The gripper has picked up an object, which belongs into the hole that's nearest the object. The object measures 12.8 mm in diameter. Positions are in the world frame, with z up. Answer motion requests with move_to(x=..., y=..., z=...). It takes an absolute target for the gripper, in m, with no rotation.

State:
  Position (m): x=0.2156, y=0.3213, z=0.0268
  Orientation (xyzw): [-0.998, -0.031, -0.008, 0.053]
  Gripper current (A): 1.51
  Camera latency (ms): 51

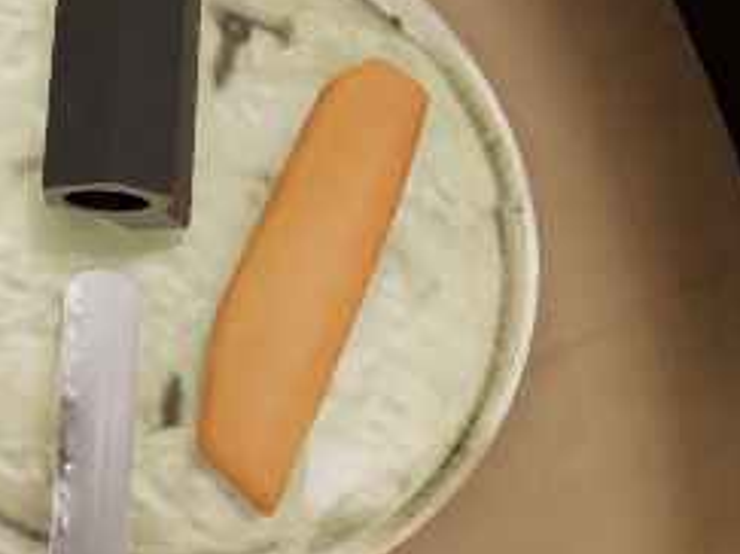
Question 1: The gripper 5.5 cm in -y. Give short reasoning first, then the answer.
Now at x=0.2156, y=0.3213, z=0.0268
Move by x=0.0000, y=-0.0550, z=0.0000
x: 0.2156 + 0.0000 = 0.2156
y: 0.3213 - 0.0550 = 0.2663
z: 0.0268 + 0.0000 = 0.0268
=> move_to(x=0.2156, y=0.2663, z=0.0268)
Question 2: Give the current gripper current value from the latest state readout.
1.51 A
